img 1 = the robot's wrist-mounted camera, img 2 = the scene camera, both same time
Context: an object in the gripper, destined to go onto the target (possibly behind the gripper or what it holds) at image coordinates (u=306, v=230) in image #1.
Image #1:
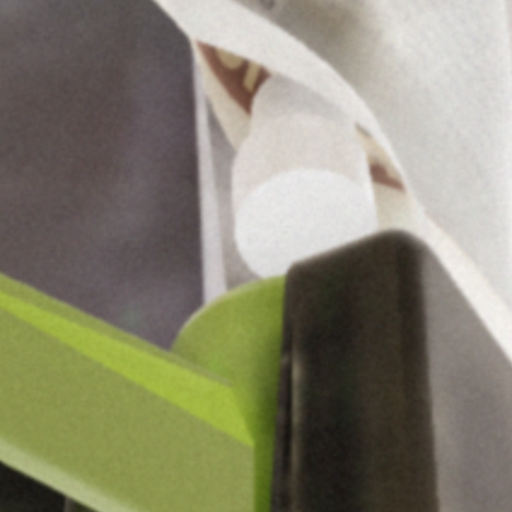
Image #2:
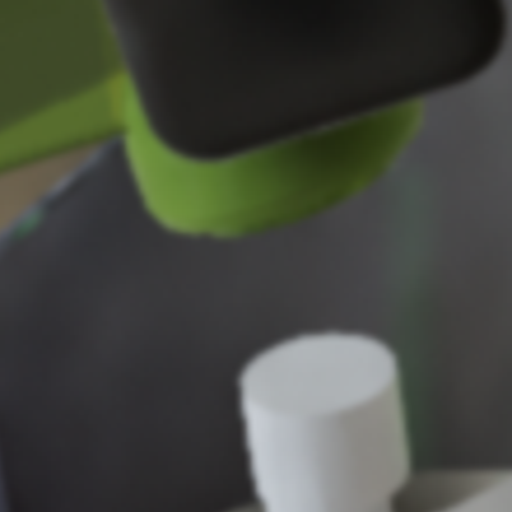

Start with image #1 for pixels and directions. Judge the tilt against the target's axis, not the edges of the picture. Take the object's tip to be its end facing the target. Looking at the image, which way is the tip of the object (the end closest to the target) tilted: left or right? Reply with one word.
right

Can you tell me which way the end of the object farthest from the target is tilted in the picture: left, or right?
Left

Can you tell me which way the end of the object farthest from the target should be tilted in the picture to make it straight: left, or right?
Right

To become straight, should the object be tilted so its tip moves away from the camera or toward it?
It should be tilted so its tip moves away from the camera.

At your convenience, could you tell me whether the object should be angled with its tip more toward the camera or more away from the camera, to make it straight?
Away
